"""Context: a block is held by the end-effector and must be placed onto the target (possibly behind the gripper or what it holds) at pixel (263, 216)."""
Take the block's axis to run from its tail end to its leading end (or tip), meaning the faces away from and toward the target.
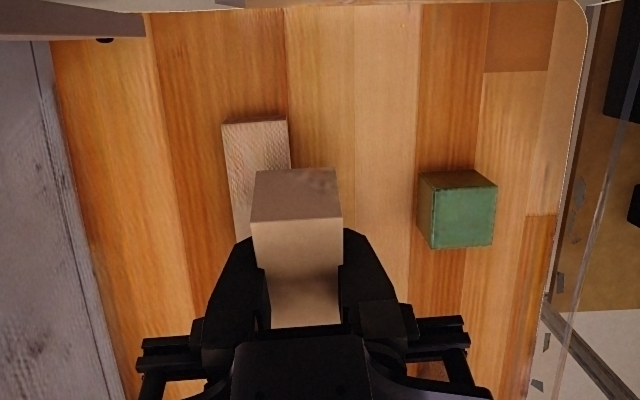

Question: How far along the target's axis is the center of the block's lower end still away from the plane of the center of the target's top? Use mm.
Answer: 30.0 mm

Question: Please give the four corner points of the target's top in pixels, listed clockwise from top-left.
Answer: (219,123), (286,119), (301,295), (243,299)

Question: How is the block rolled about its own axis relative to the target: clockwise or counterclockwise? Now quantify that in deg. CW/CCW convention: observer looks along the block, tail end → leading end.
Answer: 0°

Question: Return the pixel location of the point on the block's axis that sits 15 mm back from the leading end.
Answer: (301,256)

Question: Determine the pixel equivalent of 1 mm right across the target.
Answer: 2.1

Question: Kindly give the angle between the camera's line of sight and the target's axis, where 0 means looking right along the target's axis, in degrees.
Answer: 23

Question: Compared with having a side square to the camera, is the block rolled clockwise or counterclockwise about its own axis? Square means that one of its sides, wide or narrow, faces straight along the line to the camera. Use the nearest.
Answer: Counterclockwise

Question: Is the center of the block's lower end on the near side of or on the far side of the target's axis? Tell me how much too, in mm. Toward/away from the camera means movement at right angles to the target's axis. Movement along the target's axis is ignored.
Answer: 8.8 mm to the near side

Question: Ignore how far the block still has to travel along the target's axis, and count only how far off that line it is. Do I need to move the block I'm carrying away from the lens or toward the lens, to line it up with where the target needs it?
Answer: I need to move it away from the lens.

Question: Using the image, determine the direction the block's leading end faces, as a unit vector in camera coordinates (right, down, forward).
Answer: [-0.05, -0.62, 0.78]

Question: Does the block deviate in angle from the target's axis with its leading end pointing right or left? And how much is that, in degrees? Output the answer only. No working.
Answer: 3° left

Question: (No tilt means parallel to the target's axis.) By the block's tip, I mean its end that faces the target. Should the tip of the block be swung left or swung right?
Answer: It should be swung right.

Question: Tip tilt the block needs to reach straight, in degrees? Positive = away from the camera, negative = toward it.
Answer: +17°

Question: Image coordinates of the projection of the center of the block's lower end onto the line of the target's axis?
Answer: (257,244)

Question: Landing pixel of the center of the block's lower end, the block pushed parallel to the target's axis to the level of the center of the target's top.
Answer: (301,203)

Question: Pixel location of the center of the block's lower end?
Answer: (301,229)
